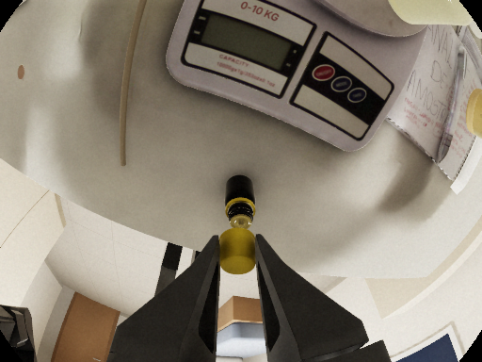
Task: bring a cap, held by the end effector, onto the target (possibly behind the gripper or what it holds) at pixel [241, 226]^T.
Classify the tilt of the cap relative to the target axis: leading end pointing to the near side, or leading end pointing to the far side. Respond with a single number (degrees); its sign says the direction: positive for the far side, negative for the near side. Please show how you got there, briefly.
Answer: Leading end at x=237, y=240
10 mm back along its center line: x=237, y=253
If it were straight, that would be at x=237, y=253
The difference has a component of 0.5 px to the near side
At about 1.04 px/mm, that's 0.5 / 1.04 = 0.5 mm
Its back end leans asin(0.5 / 10) = 3° that way, so its leading end points to the far side
Answer: 3
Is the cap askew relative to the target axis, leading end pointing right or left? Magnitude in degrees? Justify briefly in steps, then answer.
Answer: Leading end at x=237, y=240
10 mm back along its center line: x=237, y=253
If it were straight, that would be at x=237, y=253
The difference has a component of 0.0 px left
At about 1.78 px/mm, that's 0.0 / 1.78 = 0.0 mm
Its back end leans asin(0.0 / 10) = 0° that way
Answer: 0°
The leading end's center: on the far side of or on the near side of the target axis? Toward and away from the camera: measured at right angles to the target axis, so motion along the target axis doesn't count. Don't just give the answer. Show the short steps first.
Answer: Leading end at x=237, y=240, target at x=241, y=226
Gap along the axis ≈ 18.7 mm
Pushed straight on, it lands at x=237, y=219
Its miss has a component of 6.9 px to the near side
Scale that way ≈ 1.04 px/mm
Offset = 6.9 / 1.04 = 6.6 mm
Answer: near side
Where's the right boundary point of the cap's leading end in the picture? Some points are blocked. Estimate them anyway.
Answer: x=255, y=239
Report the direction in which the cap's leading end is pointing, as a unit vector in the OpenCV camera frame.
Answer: [-0.03, -0.49, 0.87]
